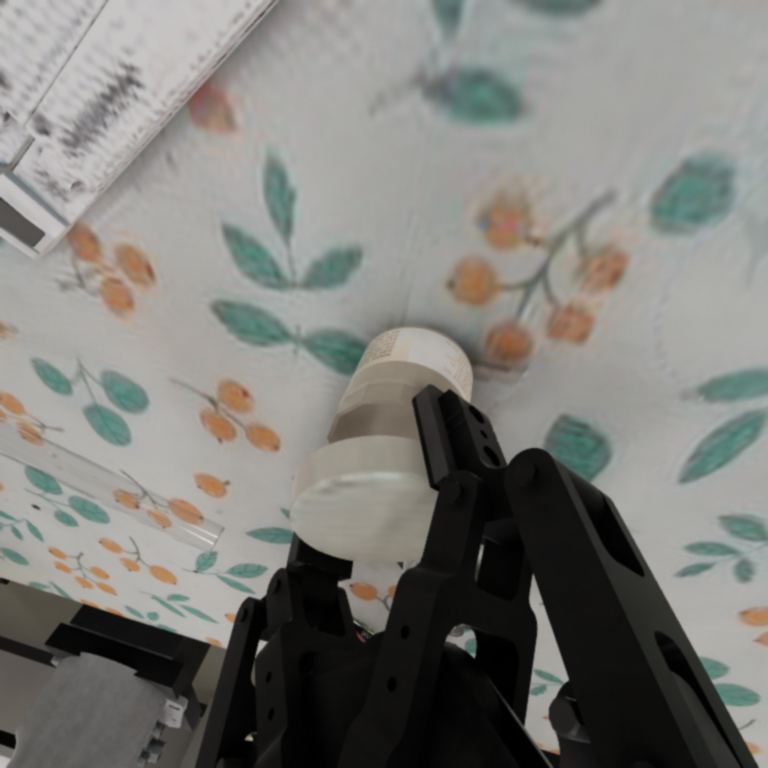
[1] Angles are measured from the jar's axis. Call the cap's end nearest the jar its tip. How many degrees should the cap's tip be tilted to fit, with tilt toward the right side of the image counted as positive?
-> 14°
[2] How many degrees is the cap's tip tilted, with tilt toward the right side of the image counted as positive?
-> -14°
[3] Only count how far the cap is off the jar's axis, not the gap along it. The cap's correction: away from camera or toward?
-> Away from the camera.
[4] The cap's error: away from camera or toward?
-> Toward the camera.
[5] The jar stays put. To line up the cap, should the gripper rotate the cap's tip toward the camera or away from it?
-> Rotate the tip 4° away from the camera.
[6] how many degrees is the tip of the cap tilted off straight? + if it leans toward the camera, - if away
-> +4°
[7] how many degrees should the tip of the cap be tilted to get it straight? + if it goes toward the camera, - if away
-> -4°
